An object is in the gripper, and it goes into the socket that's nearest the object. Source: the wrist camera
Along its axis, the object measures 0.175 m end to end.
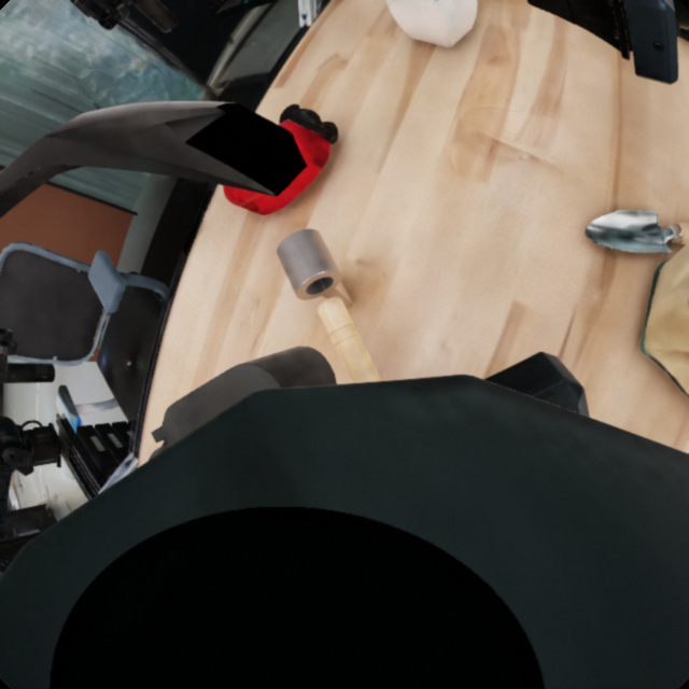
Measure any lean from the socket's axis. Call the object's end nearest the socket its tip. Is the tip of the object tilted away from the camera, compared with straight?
No
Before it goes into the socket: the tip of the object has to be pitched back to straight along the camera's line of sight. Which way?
Away from the lens
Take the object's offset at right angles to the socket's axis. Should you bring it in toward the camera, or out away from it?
In toward the camera
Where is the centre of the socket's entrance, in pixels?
[319, 286]
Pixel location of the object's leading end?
[327, 300]
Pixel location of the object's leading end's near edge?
[326, 298]
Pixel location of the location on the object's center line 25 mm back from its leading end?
[345, 336]
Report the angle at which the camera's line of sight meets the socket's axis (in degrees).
66
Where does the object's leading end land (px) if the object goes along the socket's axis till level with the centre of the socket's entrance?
[323, 293]
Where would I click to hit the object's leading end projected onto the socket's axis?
[323, 293]
